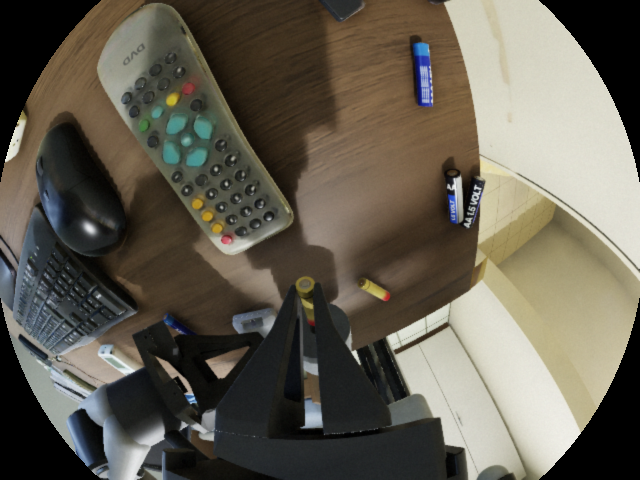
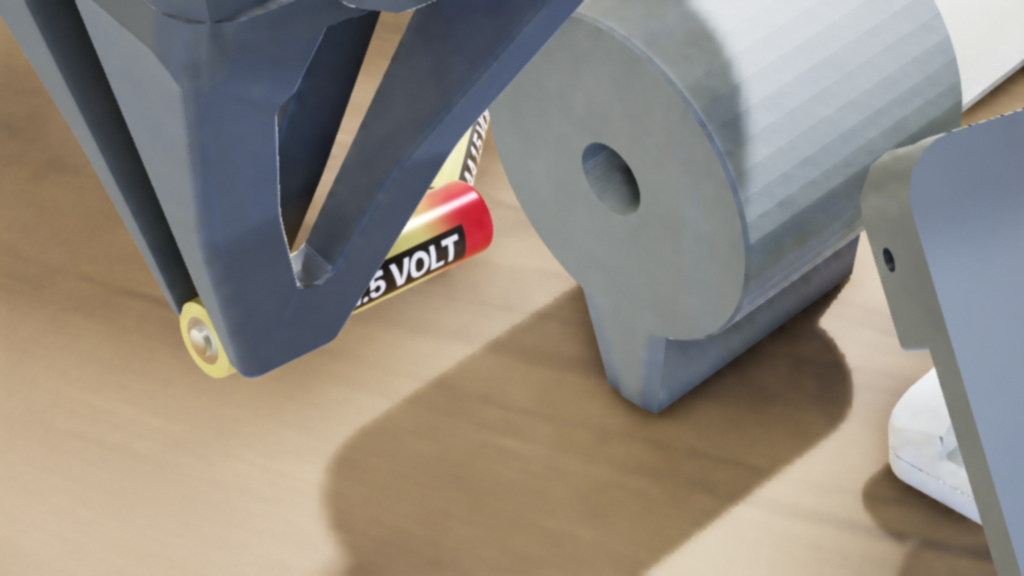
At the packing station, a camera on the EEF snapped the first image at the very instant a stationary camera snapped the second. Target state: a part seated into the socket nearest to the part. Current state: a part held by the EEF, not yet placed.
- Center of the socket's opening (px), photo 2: [610, 179]
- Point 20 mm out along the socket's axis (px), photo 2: [504, 247]
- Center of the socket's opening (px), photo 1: [316, 327]
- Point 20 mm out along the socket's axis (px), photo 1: [312, 313]
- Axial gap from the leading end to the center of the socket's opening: 24.8 mm
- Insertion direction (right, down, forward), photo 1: [0.13, 0.79, 0.60]
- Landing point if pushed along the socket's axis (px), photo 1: [319, 336]
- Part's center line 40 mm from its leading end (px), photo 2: [225, 330]

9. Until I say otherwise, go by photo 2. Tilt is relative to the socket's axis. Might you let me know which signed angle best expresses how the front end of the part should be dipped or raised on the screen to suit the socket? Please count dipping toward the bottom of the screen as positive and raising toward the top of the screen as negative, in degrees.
-6°

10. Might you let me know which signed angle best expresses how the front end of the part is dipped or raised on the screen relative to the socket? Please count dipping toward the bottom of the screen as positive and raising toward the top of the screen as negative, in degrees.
+6°

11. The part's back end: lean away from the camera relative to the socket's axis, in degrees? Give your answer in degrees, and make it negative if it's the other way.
-5
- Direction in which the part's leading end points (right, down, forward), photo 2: [0.74, -0.37, 0.56]
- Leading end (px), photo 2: [469, 215]
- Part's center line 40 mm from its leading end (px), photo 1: [305, 287]
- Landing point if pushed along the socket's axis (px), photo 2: [604, 130]

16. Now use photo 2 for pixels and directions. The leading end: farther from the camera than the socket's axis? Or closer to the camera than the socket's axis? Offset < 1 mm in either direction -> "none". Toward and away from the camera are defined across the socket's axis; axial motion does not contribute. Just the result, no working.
Closer

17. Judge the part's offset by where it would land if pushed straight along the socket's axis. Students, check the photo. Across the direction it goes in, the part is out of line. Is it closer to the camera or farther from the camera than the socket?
Closer
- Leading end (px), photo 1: [314, 319]
